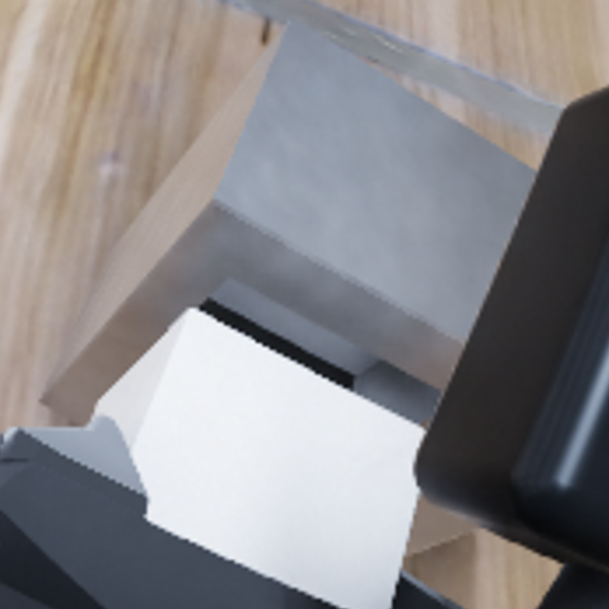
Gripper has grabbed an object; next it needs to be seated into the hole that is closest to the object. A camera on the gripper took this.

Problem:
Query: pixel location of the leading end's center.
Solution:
(254, 416)
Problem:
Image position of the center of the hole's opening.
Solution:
(285, 388)
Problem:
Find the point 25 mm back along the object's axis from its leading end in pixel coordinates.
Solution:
(217, 524)
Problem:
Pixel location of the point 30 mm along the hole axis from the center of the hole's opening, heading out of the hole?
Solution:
(246, 509)
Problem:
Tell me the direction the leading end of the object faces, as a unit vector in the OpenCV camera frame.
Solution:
[0.26, -0.69, 0.68]
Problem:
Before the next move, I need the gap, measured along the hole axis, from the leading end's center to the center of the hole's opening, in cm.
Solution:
1.3 cm
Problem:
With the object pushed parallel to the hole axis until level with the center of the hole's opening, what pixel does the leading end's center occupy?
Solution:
(272, 364)
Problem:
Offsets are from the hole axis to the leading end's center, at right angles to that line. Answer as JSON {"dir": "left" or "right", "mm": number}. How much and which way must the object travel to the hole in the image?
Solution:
{"dir": "right", "mm": 4}
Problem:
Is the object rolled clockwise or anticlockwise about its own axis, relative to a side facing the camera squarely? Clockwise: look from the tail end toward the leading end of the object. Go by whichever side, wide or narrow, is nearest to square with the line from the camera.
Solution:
clockwise
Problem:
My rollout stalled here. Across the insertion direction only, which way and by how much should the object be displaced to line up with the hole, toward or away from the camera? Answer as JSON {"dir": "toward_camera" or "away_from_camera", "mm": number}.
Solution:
{"dir": "away_from_camera", "mm": 8}
